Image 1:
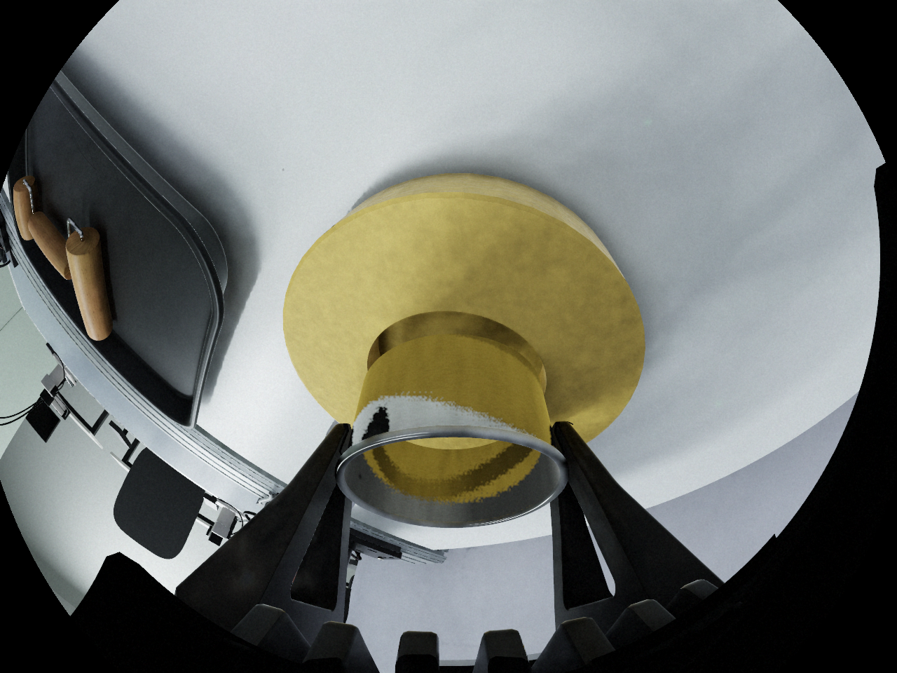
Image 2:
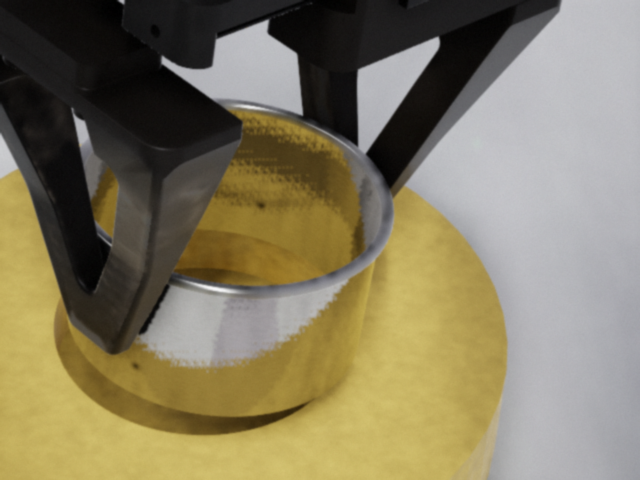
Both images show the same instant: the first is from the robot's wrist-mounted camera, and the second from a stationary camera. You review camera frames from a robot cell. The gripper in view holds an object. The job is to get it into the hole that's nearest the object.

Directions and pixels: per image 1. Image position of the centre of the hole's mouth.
[454, 386]
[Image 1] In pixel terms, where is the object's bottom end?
[451, 404]
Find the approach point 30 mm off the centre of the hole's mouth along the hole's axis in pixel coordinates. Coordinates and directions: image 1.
[441, 457]
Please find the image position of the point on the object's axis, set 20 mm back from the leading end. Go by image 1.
[451, 451]
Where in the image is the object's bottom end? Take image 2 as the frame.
[214, 317]
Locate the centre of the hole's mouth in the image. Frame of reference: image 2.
[202, 324]
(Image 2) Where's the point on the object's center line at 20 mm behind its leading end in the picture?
[224, 247]
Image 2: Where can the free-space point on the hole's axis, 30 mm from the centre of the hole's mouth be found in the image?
[204, 227]
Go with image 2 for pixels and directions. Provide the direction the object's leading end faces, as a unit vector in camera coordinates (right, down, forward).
[-0.14, 0.79, 0.60]
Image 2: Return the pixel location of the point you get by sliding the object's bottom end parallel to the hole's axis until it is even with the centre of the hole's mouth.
[213, 334]
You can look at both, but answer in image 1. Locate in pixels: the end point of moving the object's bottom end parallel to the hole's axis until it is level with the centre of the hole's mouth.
[453, 392]
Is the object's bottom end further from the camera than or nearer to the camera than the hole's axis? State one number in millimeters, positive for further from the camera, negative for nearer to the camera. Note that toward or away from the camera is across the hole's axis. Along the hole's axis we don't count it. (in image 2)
-3
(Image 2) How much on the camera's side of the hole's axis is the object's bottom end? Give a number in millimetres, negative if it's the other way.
3
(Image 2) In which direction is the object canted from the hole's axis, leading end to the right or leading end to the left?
left
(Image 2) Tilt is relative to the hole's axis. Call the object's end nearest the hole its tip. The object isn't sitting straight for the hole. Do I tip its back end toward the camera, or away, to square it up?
Toward
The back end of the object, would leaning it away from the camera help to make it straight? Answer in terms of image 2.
No
